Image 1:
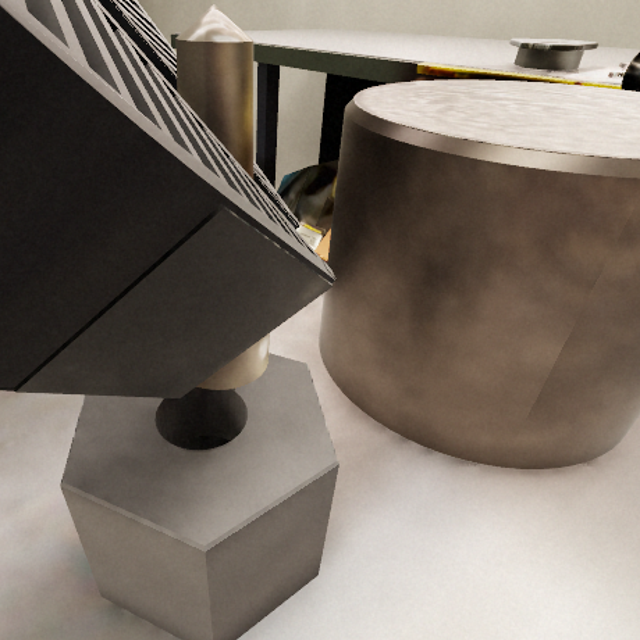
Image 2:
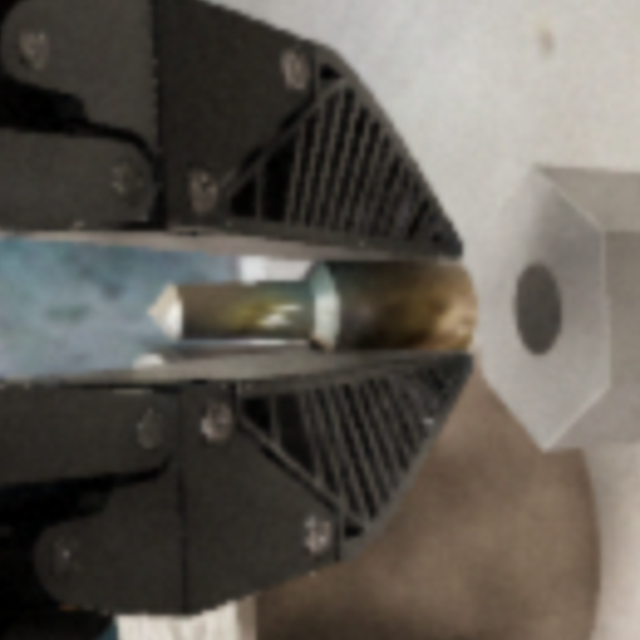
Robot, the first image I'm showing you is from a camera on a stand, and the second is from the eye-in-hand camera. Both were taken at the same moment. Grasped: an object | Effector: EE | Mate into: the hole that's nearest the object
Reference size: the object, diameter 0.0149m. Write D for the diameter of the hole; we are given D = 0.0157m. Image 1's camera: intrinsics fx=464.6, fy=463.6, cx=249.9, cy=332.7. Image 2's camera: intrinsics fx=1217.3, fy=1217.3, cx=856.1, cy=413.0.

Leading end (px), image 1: (220, 357)
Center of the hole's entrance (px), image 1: (201, 414)
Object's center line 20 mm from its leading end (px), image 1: (218, 236)
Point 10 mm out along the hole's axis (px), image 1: (198, 369)
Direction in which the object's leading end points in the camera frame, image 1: [-0.02, 0.82, 0.57]
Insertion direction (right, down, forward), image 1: [-0.01, 0.81, 0.58]
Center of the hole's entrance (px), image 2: (537, 309)
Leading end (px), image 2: (456, 306)
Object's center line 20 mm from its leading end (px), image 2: (331, 309)
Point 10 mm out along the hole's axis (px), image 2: (481, 310)
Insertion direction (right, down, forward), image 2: [0.72, -0.07, 0.69]
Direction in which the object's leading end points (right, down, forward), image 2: [0.73, -0.08, 0.68]
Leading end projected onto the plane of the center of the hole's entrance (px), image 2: (526, 305)
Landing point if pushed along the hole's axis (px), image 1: (222, 415)
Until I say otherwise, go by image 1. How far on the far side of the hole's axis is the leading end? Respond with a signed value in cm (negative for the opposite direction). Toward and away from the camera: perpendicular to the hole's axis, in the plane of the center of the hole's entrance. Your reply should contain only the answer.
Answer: -0.06
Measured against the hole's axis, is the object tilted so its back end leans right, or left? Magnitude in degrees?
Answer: 1 degree right
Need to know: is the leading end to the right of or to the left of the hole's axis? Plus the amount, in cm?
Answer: 0.35 cm right
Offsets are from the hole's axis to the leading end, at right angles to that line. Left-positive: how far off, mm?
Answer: -3.5 mm
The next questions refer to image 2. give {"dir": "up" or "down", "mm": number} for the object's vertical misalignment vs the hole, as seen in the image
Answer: {"dir": "up", "mm": 0.6}
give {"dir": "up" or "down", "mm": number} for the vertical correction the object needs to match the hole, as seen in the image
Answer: {"dir": "down", "mm": 0.6}
